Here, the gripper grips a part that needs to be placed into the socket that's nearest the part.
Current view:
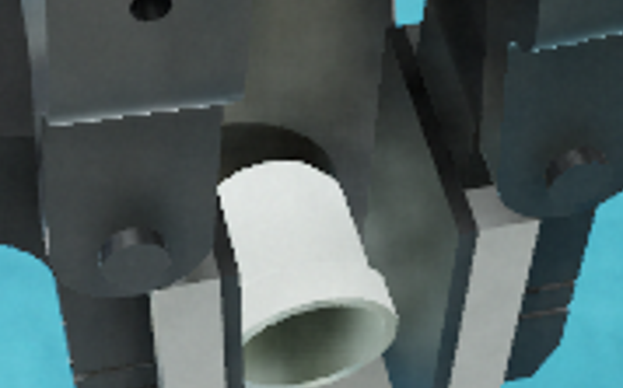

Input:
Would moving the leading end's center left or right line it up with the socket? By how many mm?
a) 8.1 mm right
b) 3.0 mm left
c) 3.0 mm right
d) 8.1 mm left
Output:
b
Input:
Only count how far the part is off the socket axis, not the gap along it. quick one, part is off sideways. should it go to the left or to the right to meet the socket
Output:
to the left
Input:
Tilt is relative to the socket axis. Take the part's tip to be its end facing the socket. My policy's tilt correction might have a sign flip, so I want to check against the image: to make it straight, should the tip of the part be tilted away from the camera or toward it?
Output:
The tip should be tilted away from the camera.
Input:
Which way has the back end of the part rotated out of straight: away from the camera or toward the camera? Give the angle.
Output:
Away from the camera, 7°
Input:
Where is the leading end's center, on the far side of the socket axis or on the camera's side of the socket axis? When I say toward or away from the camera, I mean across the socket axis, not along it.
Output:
camera's side
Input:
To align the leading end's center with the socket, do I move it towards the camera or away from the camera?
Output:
away
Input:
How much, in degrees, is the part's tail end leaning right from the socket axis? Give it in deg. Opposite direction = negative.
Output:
6
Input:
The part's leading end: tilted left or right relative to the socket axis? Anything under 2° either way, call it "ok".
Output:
left
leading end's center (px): (265, 197)
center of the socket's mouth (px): (233, 192)
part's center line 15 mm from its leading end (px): (304, 330)
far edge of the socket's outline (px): (244, 255)
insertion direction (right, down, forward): [-0.14, -0.79, 0.59]
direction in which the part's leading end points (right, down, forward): [-0.25, -0.83, 0.49]
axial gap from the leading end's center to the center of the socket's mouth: 4.0 mm
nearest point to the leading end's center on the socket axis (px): (238, 224)
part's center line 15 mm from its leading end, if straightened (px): (286, 324)
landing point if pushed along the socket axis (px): (260, 165)
